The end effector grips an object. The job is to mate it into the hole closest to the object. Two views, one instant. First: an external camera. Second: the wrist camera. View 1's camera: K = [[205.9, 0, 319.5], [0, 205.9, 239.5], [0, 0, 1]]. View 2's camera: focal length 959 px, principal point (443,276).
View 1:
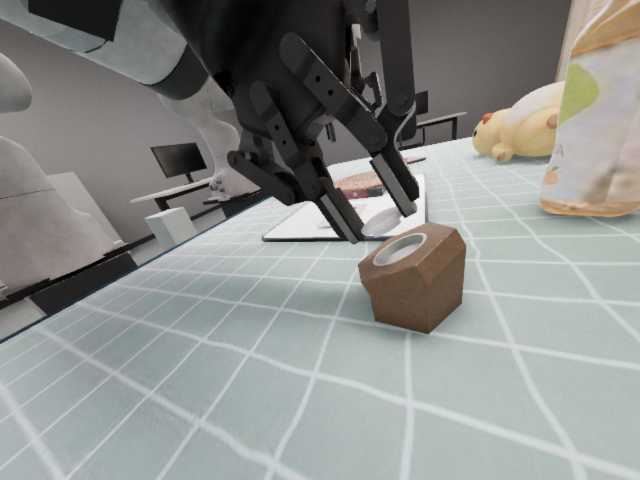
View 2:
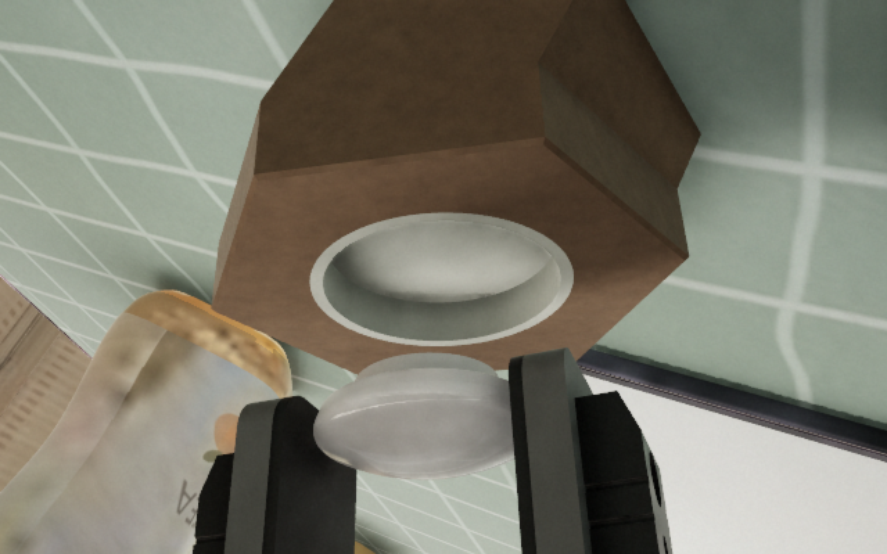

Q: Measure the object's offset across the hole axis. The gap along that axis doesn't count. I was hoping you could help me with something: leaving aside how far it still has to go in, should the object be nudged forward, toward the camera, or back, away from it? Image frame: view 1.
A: back
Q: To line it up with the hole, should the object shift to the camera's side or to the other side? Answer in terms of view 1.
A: the other side
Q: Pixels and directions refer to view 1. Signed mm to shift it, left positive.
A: 1 mm
